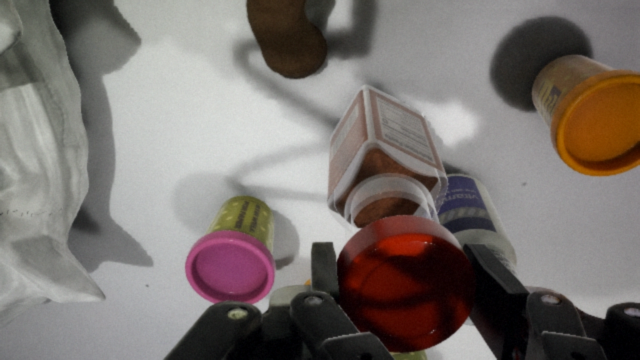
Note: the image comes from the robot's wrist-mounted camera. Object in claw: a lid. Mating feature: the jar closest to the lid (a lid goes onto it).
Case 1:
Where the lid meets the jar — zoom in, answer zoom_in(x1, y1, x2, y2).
zoom_in(250, 80, 530, 360)
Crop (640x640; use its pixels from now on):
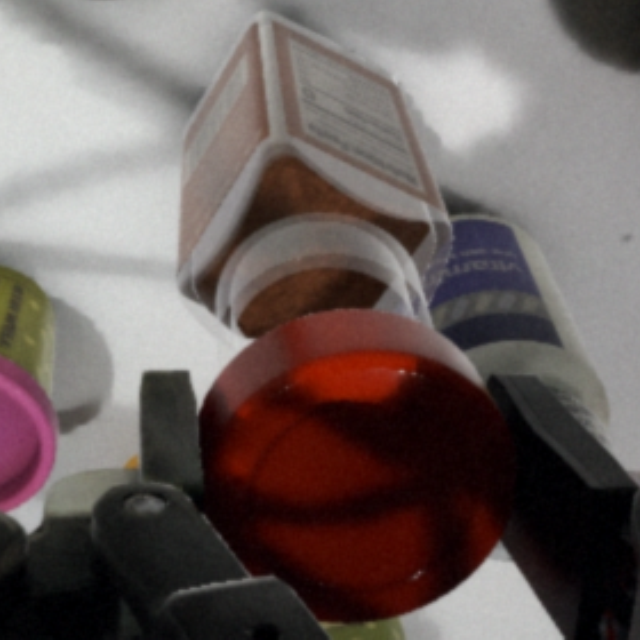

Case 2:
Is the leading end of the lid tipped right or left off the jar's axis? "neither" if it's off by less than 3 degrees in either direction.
Left

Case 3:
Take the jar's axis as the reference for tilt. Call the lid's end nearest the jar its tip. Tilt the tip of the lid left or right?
Right

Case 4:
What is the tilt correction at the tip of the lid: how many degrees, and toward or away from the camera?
7.5° toward the camera

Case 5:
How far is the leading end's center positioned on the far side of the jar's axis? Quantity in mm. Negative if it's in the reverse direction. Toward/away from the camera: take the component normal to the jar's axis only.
-7.1

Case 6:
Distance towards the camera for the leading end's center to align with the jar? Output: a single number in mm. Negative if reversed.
-7.1
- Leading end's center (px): (341, 443)
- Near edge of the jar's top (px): (310, 256)
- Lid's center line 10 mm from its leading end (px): (355, 482)
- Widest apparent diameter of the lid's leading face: 302 px
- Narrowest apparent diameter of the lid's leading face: 255 px
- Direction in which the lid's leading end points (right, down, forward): [-0.04, -0.36, 0.93]
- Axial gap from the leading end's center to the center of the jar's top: 33.9 mm
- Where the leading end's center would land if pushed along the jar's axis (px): (322, 314)
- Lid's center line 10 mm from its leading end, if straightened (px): (349, 491)
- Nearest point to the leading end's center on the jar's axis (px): (344, 480)
